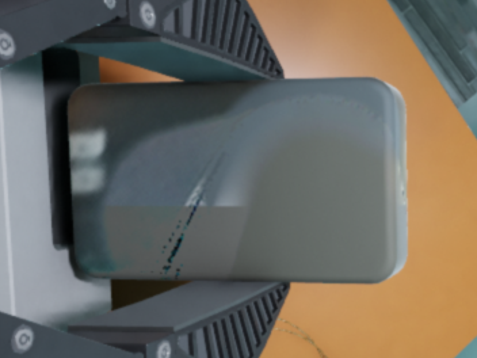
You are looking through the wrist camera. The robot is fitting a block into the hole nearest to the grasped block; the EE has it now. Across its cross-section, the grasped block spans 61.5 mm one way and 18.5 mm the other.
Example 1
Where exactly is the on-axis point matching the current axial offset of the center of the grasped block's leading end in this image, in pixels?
(84, 146)
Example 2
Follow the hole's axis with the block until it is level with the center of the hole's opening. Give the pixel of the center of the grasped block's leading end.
(71, 182)
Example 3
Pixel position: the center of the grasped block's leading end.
(88, 182)
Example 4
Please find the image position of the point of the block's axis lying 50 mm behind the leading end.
(232, 181)
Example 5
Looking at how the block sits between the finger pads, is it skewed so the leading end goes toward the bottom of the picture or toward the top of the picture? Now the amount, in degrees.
0°
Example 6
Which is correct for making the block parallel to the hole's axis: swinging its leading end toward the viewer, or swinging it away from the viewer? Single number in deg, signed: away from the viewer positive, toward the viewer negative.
-16
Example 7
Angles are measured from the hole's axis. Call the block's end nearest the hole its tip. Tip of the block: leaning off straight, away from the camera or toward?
Away
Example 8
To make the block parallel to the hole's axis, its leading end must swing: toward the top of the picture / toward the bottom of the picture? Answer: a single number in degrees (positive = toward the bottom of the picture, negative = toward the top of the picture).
0
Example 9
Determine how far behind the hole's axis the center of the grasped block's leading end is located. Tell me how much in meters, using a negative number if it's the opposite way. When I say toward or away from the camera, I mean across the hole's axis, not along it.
0.001
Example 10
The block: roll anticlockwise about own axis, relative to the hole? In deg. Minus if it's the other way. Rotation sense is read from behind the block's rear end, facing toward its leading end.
0
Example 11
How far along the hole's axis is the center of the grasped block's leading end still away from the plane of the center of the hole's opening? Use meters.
0.005 m
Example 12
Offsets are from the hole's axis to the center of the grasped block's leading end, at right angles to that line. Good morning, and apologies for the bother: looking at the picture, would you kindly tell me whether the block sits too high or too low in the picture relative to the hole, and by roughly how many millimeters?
Too low, by 11 mm
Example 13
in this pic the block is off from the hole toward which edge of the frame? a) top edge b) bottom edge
b
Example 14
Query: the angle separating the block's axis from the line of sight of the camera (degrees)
50°
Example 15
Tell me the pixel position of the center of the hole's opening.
(66, 146)
